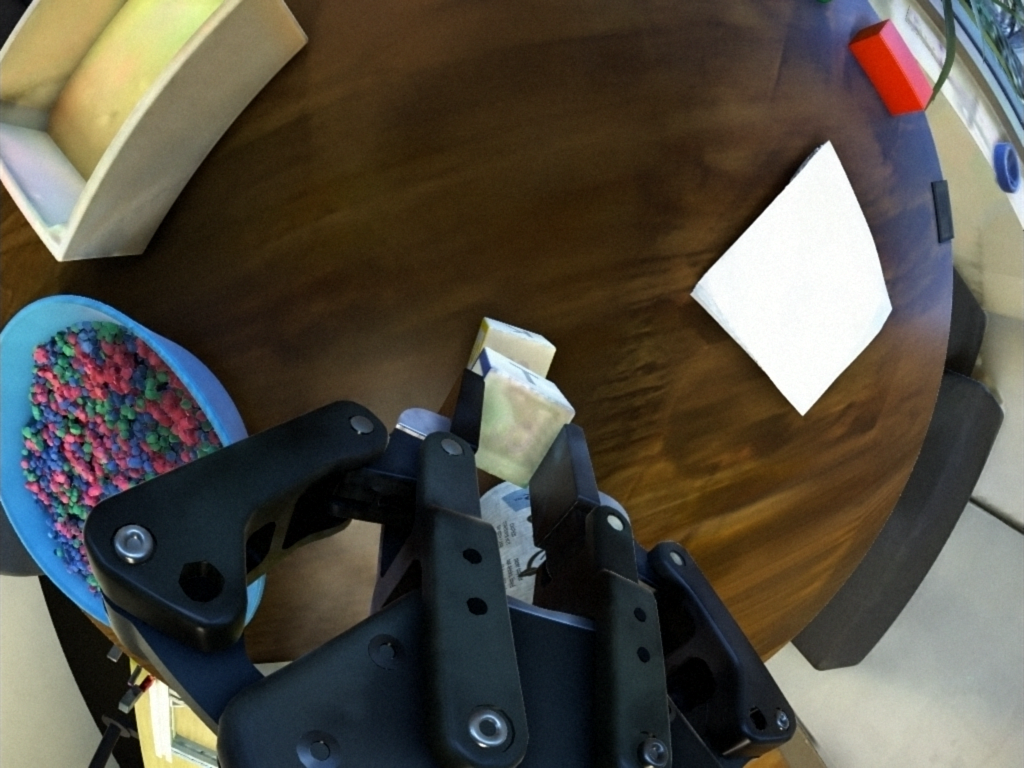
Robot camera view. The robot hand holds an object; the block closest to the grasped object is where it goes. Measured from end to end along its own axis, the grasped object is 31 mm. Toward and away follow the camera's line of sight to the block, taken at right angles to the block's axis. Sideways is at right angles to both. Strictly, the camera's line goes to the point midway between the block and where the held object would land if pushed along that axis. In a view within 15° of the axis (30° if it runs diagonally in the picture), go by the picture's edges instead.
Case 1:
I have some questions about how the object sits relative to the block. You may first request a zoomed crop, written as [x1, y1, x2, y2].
[370, 240, 610, 480]
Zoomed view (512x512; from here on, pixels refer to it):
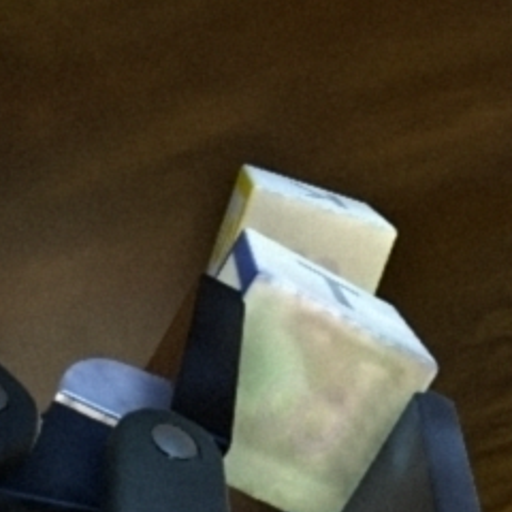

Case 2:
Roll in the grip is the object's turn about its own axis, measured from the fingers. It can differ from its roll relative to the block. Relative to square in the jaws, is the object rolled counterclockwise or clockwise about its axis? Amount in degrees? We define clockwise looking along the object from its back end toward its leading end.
clockwise, 1.1°

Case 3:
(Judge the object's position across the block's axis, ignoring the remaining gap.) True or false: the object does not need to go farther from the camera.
True

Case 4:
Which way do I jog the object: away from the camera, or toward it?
toward

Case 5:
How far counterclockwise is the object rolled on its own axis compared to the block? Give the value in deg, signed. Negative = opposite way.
-11.1

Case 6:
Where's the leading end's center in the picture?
(276, 341)

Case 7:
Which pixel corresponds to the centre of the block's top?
(302, 279)

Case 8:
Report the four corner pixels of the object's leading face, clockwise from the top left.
(242, 223), (395, 307), (307, 450), (156, 375)

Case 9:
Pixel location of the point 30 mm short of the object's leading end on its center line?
(299, 406)

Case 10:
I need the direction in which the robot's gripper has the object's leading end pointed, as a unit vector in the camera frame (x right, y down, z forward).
[-0.13, -0.27, 0.95]

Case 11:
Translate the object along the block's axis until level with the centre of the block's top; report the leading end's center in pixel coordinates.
(263, 306)

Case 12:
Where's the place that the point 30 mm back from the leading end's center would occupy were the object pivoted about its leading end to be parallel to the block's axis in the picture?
(301, 406)
